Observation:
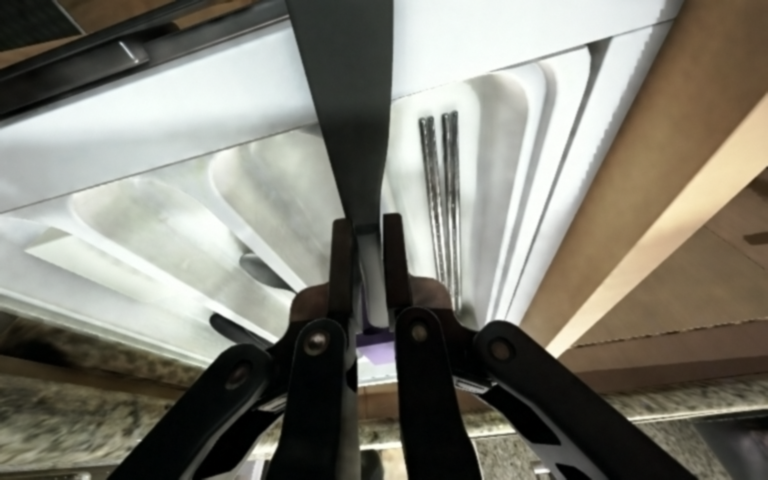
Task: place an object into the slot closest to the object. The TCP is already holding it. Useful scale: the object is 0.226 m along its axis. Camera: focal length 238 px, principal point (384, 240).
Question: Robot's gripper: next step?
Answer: Swing the object's tail end 11 deg to the left and 3 deg toward the top of the picture, pivoting on its leading end. Shift the object 9.5 mm to the left. Then guide it straight in.

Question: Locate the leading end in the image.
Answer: (383, 325)

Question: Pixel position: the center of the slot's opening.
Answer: (374, 330)

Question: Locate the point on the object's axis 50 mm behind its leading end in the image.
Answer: (379, 297)

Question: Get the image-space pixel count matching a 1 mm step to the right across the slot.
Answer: 1.2

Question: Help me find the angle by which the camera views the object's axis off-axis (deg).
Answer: 18 deg

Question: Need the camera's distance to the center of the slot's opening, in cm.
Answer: 20.3 cm

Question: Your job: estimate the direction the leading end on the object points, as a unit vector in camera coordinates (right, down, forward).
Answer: [0.05, 0.61, 0.79]

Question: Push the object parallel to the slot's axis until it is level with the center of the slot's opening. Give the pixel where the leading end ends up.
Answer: (386, 329)
